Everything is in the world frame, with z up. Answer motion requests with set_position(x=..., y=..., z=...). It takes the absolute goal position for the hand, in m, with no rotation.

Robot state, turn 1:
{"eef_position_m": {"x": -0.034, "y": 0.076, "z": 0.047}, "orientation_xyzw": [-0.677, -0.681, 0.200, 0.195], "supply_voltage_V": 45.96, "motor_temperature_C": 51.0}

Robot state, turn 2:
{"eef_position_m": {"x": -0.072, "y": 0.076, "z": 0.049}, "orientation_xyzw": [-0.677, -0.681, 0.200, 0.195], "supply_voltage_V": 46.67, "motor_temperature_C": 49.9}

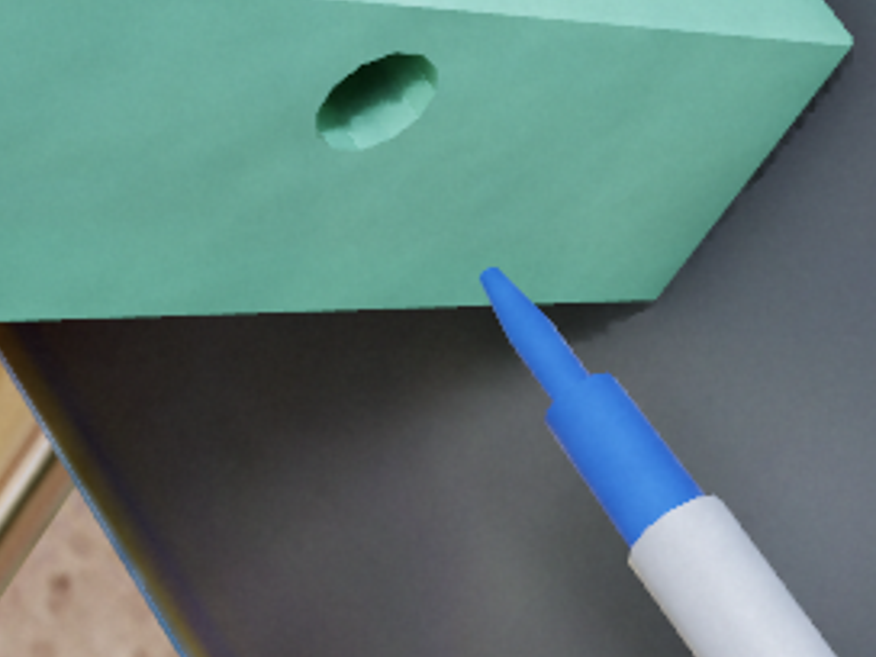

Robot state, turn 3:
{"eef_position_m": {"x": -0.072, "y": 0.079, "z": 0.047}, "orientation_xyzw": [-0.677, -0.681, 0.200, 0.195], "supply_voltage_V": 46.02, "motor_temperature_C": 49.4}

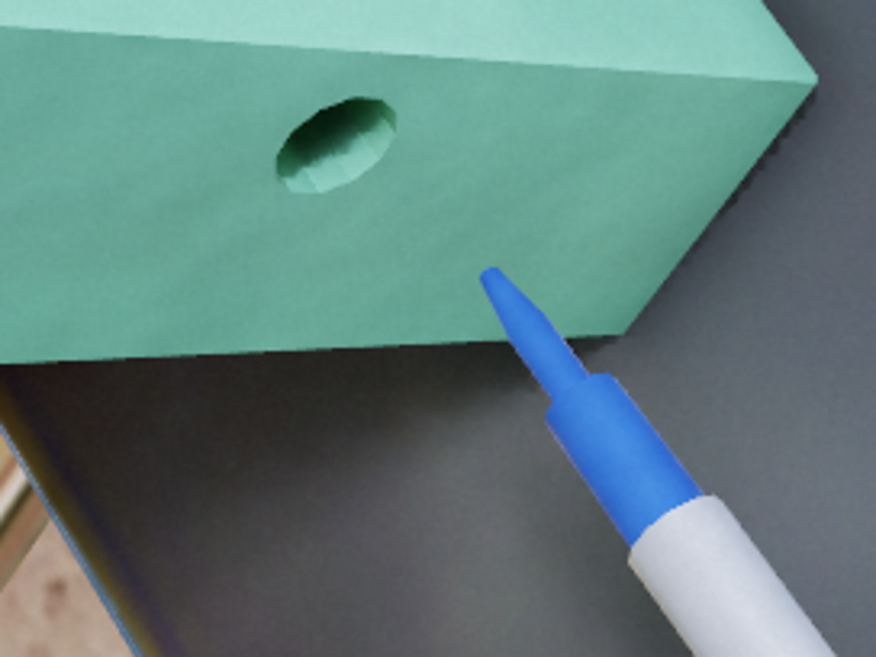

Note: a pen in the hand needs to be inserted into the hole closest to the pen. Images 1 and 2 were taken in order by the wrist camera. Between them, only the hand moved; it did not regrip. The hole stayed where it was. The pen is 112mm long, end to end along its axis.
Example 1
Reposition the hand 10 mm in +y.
set_position(x=-0.072, y=0.089, z=0.047)
